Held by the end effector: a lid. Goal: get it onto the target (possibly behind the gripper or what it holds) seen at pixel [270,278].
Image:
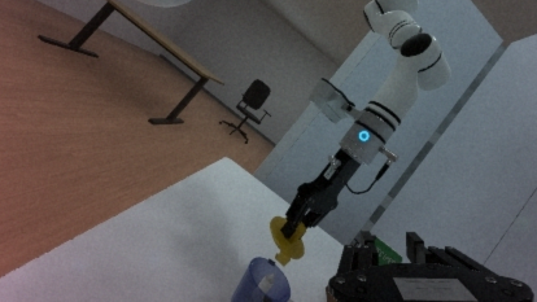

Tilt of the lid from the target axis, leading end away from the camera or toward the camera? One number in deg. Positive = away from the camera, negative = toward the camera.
+5.1
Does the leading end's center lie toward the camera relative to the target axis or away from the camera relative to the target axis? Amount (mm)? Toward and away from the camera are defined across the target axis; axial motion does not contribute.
Hard to tell from this view: probably between 31 mm away and 44 mm away. A closer look or another angle would help.
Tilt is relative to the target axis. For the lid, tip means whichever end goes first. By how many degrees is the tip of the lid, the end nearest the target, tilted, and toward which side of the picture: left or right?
9.1° to the left
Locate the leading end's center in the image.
(282, 241)
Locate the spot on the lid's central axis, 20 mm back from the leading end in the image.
(292, 232)
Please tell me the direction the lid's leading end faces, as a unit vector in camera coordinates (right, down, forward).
[-0.73, 0.69, 0.05]
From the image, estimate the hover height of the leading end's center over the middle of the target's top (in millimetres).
29 mm
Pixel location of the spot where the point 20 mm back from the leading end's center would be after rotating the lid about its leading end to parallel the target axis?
(291, 230)
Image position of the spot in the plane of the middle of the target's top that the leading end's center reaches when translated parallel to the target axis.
(270, 257)
